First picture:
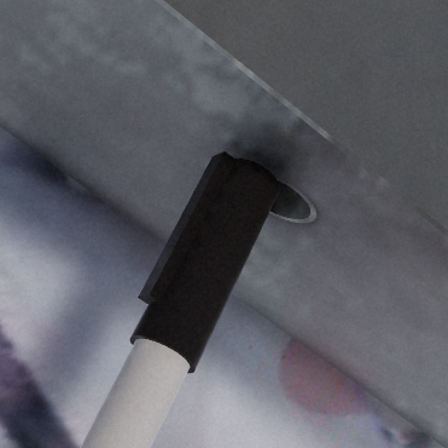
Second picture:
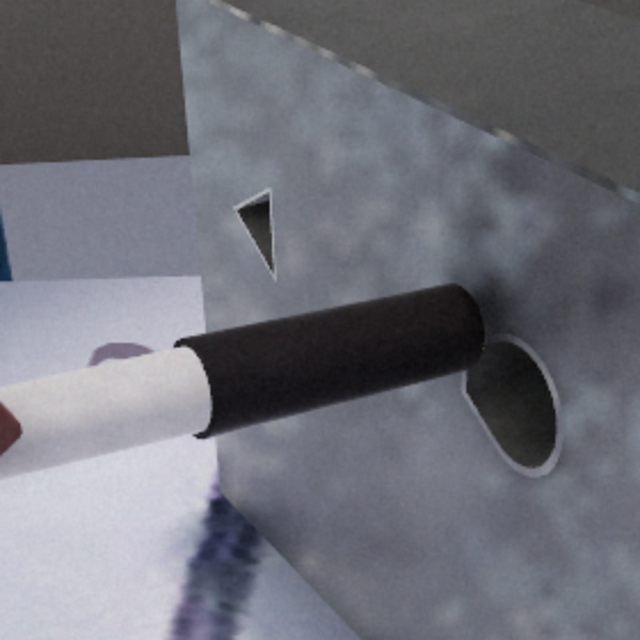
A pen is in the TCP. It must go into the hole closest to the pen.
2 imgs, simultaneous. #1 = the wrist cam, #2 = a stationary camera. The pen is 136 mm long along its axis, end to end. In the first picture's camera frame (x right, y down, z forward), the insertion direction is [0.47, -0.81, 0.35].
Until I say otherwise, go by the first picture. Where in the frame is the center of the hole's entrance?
(267, 191)
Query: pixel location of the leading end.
(249, 170)
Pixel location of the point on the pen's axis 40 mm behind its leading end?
(139, 386)
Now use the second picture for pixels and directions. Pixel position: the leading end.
(457, 322)
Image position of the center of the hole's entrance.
(509, 400)
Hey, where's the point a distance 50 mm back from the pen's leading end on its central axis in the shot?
(47, 417)
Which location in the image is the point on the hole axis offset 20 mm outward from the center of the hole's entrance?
(354, 454)
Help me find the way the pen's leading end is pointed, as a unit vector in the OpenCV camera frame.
[0.92, -0.24, 0.31]
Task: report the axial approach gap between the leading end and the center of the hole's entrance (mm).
2.0 mm
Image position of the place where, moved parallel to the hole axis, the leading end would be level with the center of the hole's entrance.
(472, 317)
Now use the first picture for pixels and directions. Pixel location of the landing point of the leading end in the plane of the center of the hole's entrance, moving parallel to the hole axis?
(254, 160)
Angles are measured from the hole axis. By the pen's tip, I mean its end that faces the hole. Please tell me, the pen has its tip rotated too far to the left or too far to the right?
Too far to the left.
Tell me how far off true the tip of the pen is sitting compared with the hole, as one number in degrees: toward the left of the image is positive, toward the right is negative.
3°
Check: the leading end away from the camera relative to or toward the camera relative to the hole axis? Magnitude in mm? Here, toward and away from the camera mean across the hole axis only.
toward, 9.5 mm
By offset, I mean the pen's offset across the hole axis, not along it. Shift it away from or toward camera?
Away
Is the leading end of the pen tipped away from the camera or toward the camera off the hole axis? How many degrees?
away, 5°
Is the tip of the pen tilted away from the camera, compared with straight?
Yes
